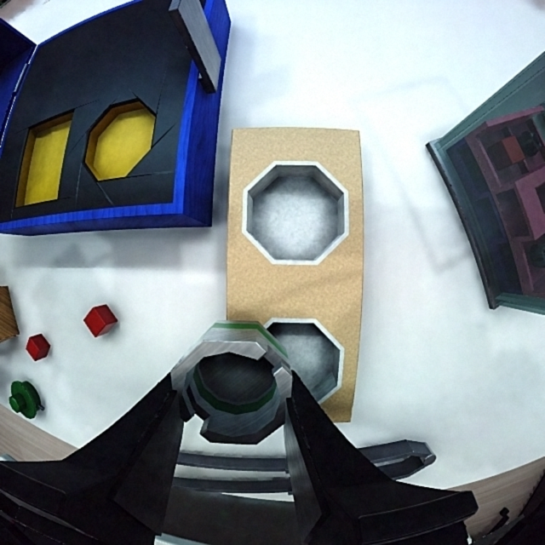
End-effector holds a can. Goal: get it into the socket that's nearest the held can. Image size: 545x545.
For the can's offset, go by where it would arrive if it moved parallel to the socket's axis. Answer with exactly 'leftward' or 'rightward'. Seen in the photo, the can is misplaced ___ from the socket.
leftward
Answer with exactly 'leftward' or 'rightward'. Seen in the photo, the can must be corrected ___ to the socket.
rightward
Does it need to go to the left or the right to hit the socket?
right
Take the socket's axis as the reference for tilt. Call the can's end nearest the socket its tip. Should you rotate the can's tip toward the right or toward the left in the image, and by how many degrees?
Toward the right, 5°
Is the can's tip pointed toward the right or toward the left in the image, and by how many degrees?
Toward the left, 5°
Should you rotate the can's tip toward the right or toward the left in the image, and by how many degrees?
Toward the right, 5°
